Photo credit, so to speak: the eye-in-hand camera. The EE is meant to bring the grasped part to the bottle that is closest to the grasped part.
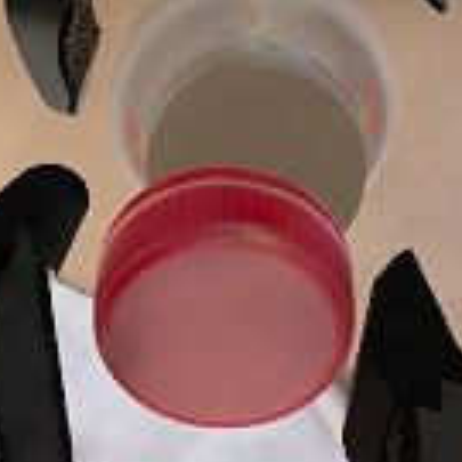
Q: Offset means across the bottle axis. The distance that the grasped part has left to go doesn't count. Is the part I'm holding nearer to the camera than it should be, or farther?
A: It's farther than it should be.
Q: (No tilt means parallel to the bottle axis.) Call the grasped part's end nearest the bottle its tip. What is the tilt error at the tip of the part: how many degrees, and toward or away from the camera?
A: 9° toward the camera
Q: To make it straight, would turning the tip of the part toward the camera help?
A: No
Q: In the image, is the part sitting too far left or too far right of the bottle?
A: Left
